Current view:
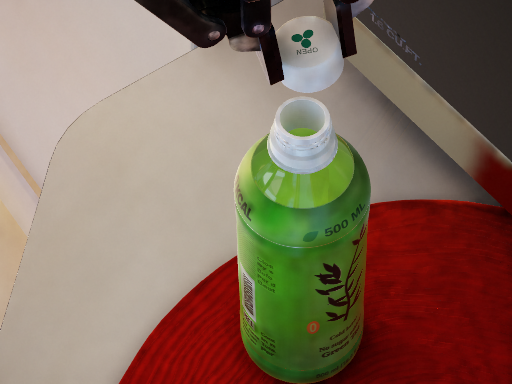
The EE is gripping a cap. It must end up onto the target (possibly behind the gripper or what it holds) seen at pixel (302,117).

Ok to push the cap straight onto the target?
Not yet. Tilt the cap's upper end 7° to the right and 2° away from the viewer, pivoting on its bottom. Shift the cap 3.1 mm to the left and 3.2 mm toward the viewer. Then guide it straight on.
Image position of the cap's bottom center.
(310, 65)
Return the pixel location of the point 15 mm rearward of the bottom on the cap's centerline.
(306, 45)
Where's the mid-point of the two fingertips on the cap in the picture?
(306, 53)
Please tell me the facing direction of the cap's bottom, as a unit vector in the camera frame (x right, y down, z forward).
[0.14, 0.52, 0.84]
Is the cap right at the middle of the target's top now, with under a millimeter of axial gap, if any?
no
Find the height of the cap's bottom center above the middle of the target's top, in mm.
33.7 mm
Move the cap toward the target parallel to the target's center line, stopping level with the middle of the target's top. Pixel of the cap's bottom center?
(309, 112)
